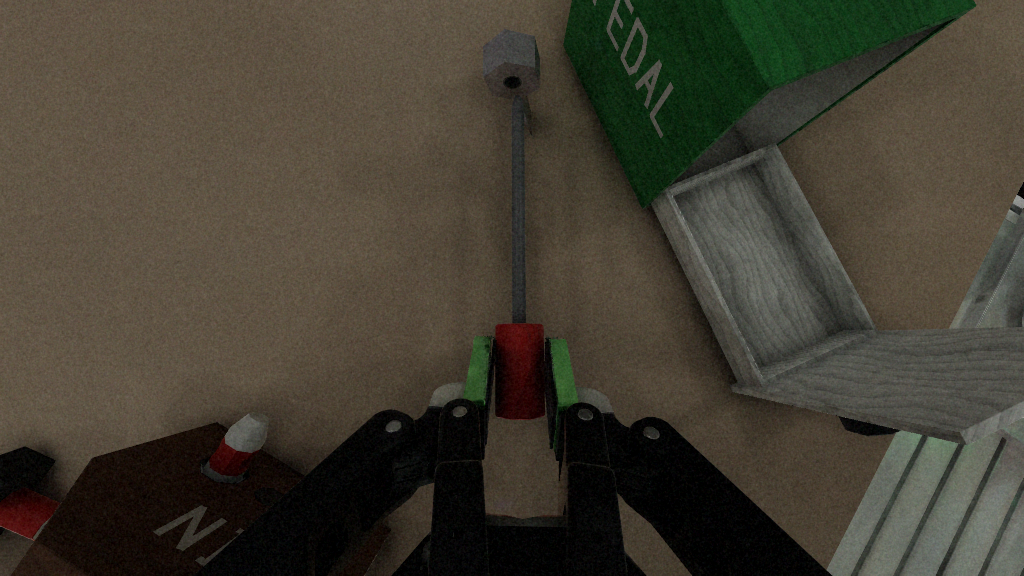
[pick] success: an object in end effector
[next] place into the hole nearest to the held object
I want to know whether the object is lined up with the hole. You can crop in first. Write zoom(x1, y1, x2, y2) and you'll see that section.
zoom(460, 70, 580, 190)
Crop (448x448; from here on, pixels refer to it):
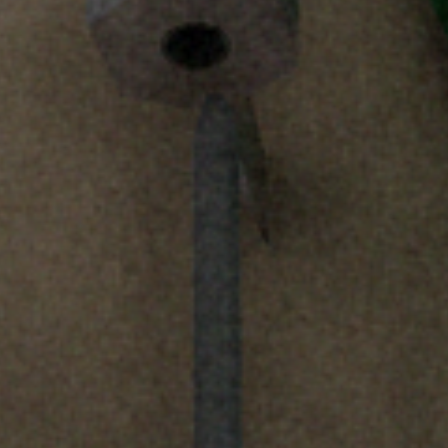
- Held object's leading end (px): [215, 96]
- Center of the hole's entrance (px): [195, 46]
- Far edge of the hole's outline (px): [195, 66]
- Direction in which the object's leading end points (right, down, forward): [0.00, -0.99, 0.15]
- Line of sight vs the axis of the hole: 53°
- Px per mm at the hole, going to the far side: 5.6
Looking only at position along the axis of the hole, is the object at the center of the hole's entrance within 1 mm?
No
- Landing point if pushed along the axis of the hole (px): [214, 74]
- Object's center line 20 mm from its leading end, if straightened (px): [217, 245]
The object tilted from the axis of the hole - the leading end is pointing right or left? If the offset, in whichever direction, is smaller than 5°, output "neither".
neither
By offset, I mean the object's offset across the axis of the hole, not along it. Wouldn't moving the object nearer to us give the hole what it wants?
Yes
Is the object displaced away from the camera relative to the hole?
Yes
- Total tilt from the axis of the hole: 1°
